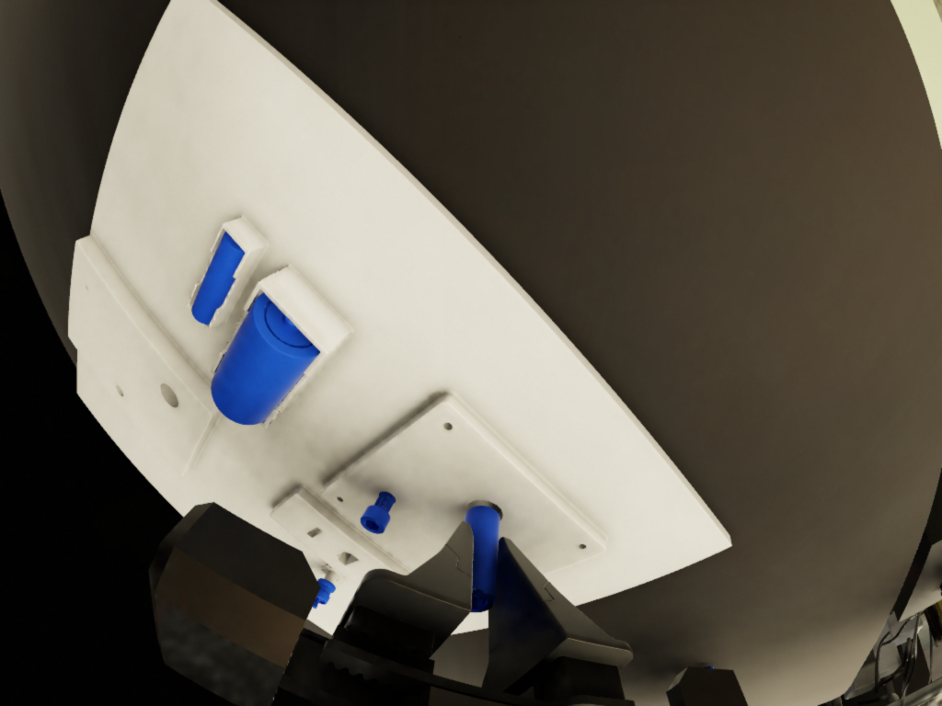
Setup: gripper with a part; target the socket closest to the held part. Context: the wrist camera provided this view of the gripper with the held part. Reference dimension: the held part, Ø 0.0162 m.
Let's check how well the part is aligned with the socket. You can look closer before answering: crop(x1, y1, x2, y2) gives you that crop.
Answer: crop(400, 490, 560, 650)
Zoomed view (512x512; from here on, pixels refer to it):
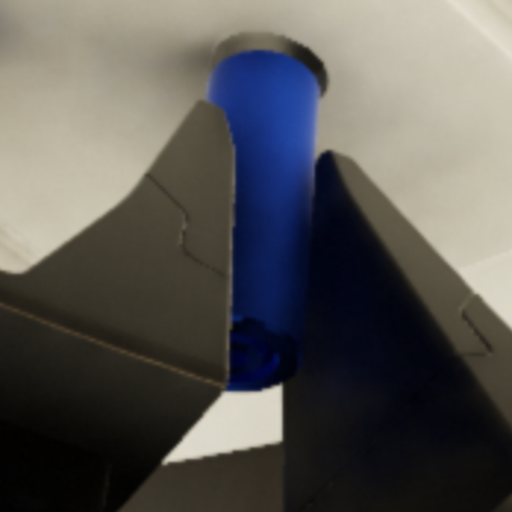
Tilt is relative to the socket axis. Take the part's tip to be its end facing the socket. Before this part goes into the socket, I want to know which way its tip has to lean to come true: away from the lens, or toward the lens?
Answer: Toward the lens
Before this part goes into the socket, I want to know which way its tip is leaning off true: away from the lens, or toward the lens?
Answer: Away from the lens
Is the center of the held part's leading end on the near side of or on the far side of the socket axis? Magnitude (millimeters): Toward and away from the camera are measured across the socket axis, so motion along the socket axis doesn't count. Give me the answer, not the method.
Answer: 0.2 mm to the far side
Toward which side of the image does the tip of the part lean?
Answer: Left
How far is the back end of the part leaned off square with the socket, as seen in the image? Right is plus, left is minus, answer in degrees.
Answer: 7.5°
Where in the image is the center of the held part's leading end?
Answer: (263, 89)
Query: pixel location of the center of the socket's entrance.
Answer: (269, 73)
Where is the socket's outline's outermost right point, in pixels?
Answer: (326, 89)
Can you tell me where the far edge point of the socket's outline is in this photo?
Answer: (258, 107)
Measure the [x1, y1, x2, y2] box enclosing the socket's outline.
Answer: [212, 33, 327, 110]
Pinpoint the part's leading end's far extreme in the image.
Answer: (252, 126)
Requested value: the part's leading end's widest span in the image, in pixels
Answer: 112
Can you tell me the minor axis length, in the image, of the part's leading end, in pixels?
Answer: 79
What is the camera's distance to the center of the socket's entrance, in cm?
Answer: 20.3 cm
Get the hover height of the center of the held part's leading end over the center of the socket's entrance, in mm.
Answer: 3.1
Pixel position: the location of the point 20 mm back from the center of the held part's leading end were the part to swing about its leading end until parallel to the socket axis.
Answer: (229, 196)
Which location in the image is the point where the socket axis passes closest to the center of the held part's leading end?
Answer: (264, 88)
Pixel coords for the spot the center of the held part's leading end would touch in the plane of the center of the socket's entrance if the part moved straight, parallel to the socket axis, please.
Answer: (267, 73)
